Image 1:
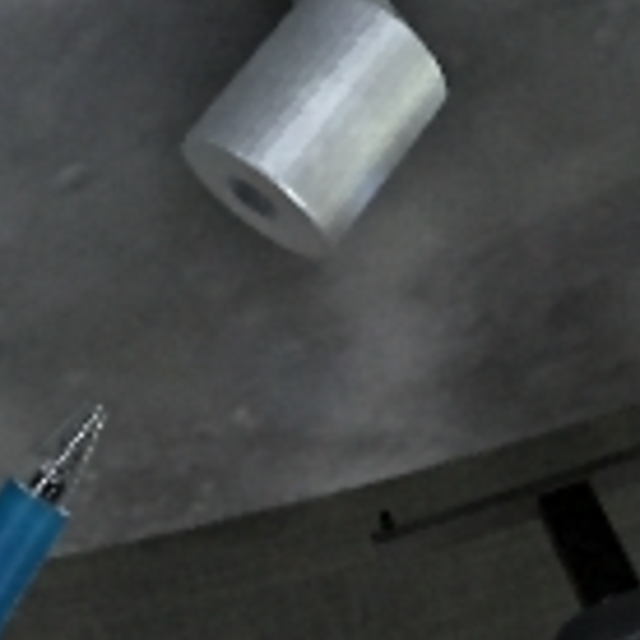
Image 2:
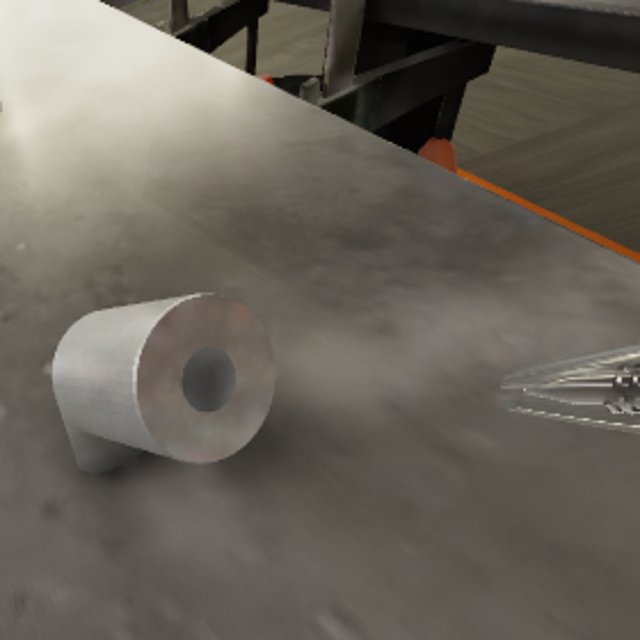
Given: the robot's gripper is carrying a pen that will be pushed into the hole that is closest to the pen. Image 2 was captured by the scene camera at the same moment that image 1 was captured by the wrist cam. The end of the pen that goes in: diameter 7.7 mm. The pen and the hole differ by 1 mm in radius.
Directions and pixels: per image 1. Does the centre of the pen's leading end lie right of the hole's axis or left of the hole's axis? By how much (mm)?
Right, 2 mm
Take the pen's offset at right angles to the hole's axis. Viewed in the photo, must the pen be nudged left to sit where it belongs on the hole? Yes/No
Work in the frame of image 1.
Yes
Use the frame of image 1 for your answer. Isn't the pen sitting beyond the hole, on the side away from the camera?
Yes
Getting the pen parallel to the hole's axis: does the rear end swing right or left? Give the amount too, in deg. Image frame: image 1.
Left, 6 degrees
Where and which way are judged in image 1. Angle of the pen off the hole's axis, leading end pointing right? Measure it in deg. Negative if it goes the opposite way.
-6
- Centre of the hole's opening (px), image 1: (253, 199)
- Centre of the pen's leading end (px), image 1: (99, 406)
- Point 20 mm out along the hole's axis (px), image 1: (162, 311)
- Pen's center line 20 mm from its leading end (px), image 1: (17, 529)
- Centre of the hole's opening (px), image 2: (209, 380)
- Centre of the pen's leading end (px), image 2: (512, 390)
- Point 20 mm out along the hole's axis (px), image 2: (331, 388)
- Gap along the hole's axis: 35 mm
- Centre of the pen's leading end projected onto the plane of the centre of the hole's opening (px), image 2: (222, 375)
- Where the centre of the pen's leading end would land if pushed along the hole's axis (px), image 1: (259, 209)
